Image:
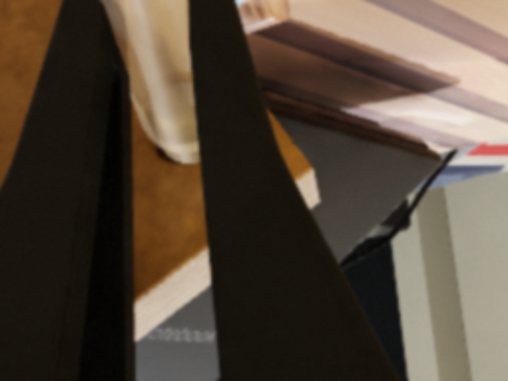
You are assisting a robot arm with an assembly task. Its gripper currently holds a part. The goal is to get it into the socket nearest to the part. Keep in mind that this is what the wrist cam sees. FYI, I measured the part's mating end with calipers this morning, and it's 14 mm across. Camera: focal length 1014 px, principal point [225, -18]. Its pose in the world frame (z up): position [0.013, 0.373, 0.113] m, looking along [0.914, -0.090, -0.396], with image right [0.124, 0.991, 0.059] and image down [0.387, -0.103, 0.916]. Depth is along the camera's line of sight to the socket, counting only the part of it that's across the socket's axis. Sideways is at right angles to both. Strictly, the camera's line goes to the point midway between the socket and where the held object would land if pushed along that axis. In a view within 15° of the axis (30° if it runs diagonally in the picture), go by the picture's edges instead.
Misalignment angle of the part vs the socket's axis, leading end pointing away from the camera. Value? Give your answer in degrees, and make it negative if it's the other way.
-2.0

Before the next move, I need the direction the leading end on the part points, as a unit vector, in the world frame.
[0.99, -0.08, 0.08]

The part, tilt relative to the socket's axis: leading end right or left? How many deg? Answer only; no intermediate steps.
6.1 deg left

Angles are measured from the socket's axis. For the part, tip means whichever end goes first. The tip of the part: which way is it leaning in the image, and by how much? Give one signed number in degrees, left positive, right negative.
6.1°

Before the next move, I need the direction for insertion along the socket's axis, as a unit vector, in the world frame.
[1.00, 0.00, 0.00]

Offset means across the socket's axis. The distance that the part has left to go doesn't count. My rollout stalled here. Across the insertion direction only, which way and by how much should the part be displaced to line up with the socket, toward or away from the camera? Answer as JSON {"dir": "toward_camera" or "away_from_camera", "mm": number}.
{"dir": "away_from_camera", "mm": 3}

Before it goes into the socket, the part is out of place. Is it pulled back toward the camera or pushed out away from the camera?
Pulled back
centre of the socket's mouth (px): [182, 121]
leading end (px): [190, 133]
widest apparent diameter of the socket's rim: 87 px
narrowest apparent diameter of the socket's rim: 82 px
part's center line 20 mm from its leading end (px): [179, 89]
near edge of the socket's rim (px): [205, 156]
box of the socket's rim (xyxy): [141, 80, 225, 163]
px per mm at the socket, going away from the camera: 5.6
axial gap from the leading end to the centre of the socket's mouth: 2 mm
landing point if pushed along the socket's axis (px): [192, 136]
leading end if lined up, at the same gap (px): [181, 117]
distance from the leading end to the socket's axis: 3 mm
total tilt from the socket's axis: 6.4 deg
